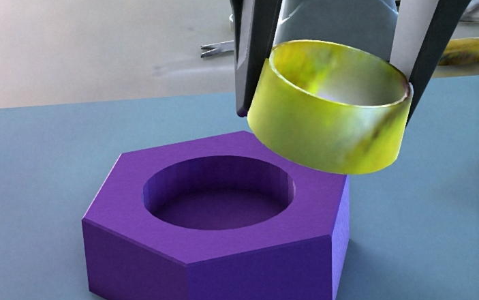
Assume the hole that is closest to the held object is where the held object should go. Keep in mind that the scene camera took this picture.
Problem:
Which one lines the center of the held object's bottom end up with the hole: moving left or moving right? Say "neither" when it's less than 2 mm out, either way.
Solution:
Left

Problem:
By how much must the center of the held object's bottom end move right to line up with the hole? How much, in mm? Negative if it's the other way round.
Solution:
-26.7

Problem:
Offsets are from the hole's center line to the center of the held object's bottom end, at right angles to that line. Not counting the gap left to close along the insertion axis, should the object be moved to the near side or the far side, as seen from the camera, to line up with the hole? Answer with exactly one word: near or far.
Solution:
far

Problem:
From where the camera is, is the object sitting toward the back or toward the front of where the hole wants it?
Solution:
front

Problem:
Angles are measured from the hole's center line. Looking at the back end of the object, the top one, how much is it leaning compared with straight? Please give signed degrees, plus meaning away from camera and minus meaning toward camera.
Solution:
-2°

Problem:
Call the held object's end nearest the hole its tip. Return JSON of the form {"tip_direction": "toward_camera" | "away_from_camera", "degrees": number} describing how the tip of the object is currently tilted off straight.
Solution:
{"tip_direction": "away_from_camera", "degrees": 2}

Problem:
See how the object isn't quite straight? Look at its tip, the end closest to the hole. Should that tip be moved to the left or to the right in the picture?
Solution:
Right

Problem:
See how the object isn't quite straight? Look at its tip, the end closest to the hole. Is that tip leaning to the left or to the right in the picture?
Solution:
Left

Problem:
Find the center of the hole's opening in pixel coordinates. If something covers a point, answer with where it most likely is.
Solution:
(218, 190)

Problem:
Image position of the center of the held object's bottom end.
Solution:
(321, 135)

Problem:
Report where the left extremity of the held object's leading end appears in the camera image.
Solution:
(246, 121)

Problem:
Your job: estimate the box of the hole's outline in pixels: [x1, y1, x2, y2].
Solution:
[141, 155, 295, 230]

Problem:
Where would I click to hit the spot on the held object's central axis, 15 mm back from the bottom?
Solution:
(336, 82)

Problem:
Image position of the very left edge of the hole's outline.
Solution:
(141, 193)

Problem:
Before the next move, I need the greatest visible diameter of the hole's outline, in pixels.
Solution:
154 px

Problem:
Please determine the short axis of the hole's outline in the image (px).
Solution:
74 px

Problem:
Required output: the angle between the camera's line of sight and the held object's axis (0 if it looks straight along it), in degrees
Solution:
64 degrees

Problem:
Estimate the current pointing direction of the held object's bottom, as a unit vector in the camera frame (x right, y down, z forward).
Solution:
[-0.17, 0.87, 0.47]

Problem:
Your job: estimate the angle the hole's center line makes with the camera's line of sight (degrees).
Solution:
61 degrees

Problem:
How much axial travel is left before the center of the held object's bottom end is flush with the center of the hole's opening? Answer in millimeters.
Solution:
15.5 mm

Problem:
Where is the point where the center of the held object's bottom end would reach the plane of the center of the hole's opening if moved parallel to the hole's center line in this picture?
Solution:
(322, 190)

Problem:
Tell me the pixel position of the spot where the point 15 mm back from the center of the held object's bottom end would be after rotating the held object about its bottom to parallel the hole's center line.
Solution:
(321, 81)
